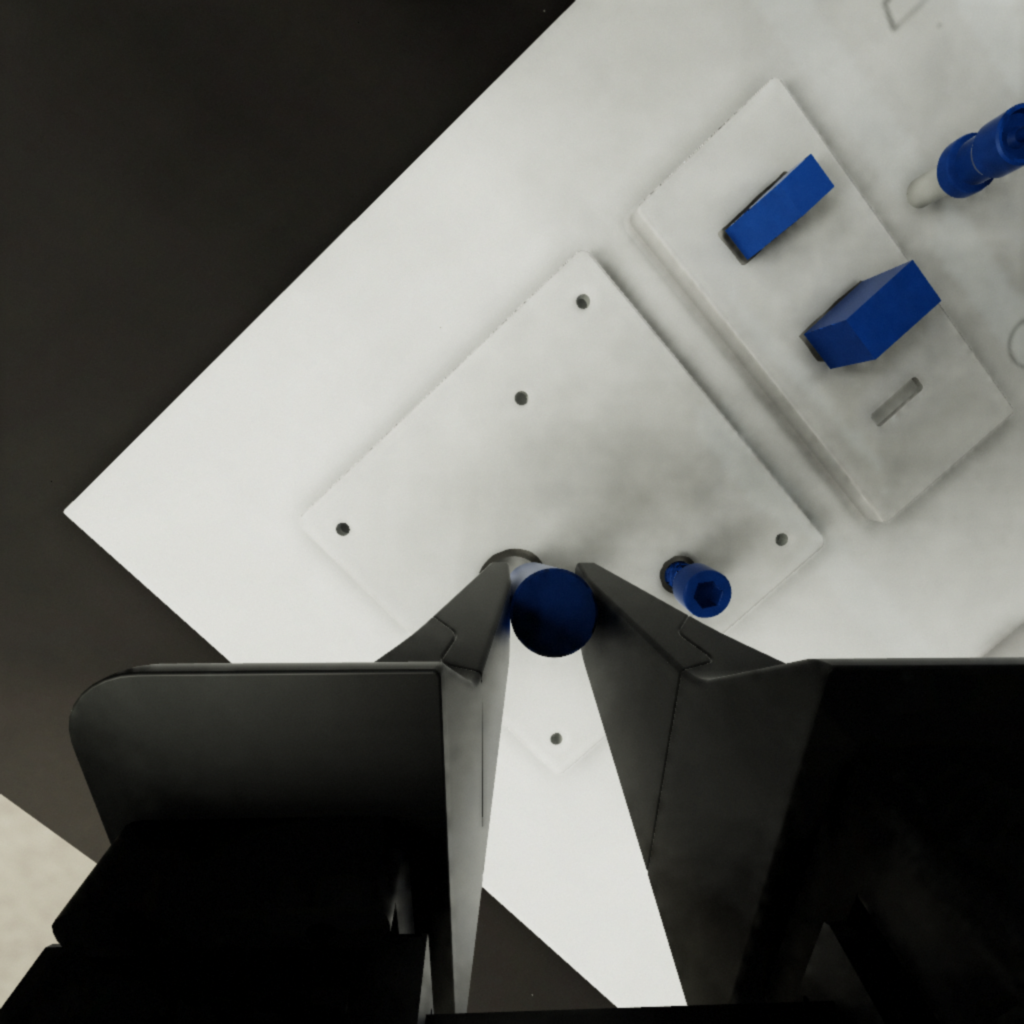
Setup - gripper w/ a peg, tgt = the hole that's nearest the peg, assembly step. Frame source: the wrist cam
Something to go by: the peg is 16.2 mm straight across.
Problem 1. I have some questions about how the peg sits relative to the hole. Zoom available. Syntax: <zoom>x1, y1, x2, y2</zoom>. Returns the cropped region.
<zoom>400, 470, 630, 700</zoom>
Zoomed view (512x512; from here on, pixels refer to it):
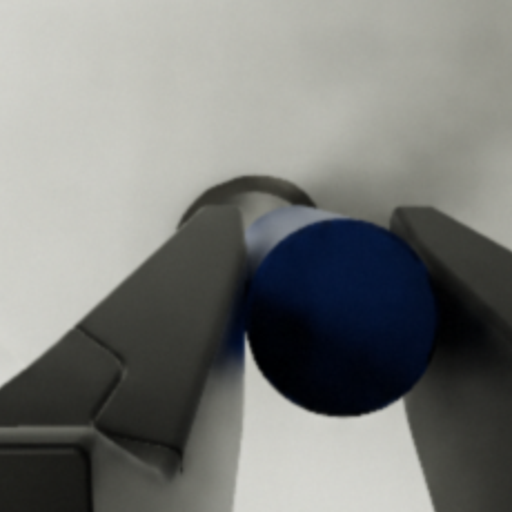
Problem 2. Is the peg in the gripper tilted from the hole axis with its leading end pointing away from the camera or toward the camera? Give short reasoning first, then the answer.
Leading end at (295, 269)
30 mm back along its center line: (319, 293)
If it were straight, that would be at (324, 360)
The difference has a component of 63.2 px toward the camera
At about 9.57 px/mm, that's 63.2 / 9.57 = 6.6 mm
Its tail end leans asin(6.6 / 30) = 13° that way, so its leading end points away from the camera
=> away
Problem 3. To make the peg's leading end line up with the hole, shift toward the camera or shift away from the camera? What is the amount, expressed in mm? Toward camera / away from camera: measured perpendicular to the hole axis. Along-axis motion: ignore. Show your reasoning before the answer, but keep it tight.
Leading end at (295, 269), hole at (252, 256)
Gap along the axis ≈ 4.2 mm
Pushed straight in, it lands at (292, 259)
Its miss has a component of 13.5 px away from the camera
Scale that way ≈ 7.37 px/mm
Offset = 13.5 / 7.37 = 1.8 mm
=> 1.8 mm toward
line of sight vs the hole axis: 17°
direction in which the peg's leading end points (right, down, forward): [-0.04, 0.08, 1.00]
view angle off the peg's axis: 7°
